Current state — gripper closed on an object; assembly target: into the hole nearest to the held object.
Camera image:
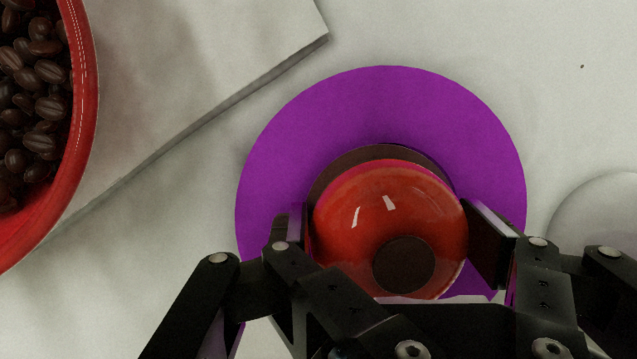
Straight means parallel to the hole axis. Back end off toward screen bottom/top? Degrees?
Toward screen bottom, 6°
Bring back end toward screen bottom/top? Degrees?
Toward screen top, 6°
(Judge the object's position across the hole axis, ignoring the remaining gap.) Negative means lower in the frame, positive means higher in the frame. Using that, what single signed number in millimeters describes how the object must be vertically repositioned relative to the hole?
-1 mm
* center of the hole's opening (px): [385, 219]
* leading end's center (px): [378, 219]
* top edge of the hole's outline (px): [387, 142]
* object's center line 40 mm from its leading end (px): [400, 259]
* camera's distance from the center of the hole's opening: 17.8 cm
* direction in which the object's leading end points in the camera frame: [-0.04, -0.26, 0.97]
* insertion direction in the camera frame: [-0.08, -0.15, 0.99]
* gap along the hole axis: 0.004 m
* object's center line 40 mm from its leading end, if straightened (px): [405, 248]
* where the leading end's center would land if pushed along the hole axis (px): [375, 217]
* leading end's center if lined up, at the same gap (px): [388, 221]
